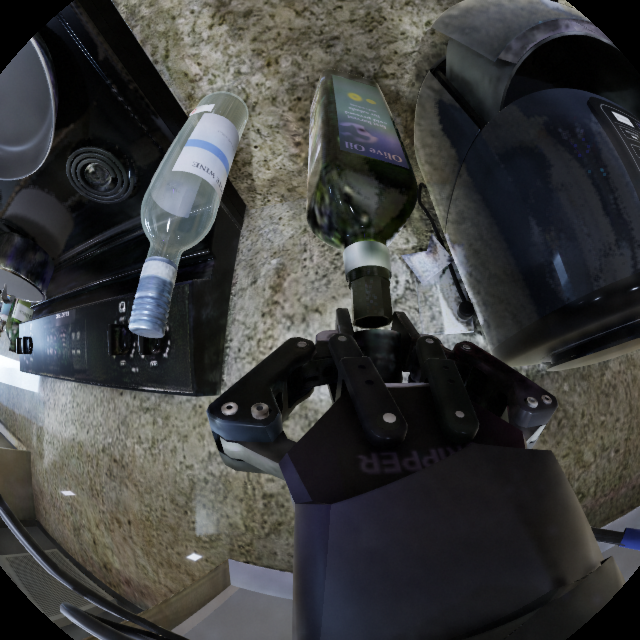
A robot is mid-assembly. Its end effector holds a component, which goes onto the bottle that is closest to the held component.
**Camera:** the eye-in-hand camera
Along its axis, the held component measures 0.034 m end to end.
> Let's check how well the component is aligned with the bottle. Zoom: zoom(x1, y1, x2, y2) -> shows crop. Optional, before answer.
zoom(310, 290, 410, 390)
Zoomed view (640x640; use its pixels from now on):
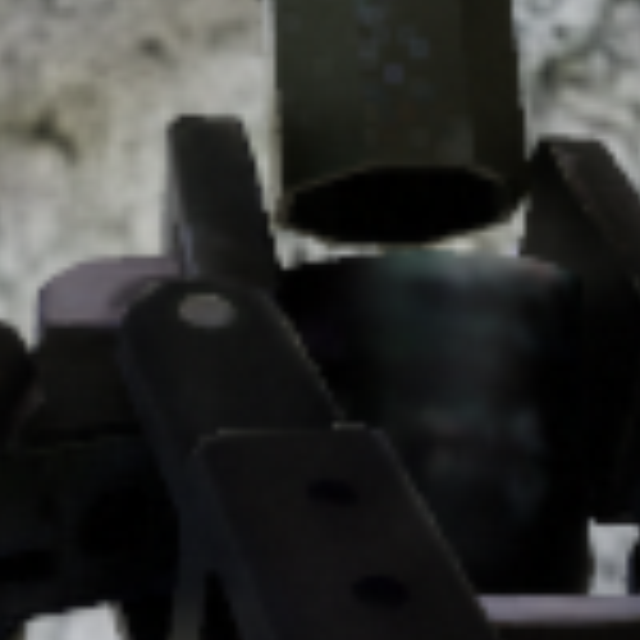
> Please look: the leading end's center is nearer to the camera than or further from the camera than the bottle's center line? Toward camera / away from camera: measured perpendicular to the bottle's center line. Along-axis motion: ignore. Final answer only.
nearer
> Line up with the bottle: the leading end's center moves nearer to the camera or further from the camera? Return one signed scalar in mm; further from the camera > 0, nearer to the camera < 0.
7.6
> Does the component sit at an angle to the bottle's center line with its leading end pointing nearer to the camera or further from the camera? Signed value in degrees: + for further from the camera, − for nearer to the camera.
-3
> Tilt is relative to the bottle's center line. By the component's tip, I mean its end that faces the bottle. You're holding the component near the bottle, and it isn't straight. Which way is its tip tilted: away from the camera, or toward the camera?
toward
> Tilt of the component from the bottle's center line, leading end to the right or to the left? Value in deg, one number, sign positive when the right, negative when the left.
2
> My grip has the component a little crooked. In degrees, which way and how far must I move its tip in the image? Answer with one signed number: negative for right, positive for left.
2°
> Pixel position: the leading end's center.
(412, 295)
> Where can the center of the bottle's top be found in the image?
(399, 207)
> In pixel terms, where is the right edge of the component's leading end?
(583, 289)
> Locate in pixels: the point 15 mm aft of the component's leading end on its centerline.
(416, 461)
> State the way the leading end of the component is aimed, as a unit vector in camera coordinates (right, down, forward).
[0.02, -0.95, 0.30]
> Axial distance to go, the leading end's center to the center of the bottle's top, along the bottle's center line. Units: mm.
11.1 mm
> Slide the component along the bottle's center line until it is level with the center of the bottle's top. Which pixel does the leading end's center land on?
(404, 180)
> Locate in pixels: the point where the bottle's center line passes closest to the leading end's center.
(407, 319)
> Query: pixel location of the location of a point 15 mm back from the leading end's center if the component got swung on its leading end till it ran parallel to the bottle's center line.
(422, 459)
